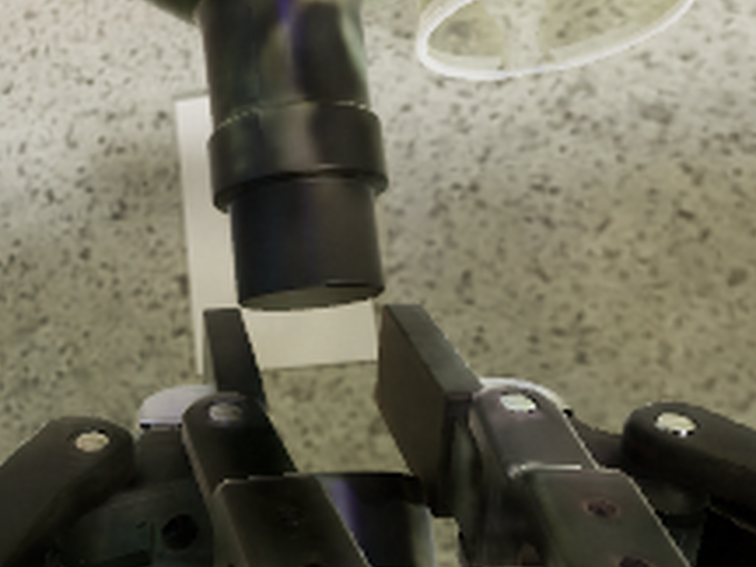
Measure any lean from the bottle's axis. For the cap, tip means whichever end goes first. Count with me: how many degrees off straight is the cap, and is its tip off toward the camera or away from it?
10 degrees, away from the camera.
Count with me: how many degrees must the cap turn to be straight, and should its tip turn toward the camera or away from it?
10 degrees, toward the camera.
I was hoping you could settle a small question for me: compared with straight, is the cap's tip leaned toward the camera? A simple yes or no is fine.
No
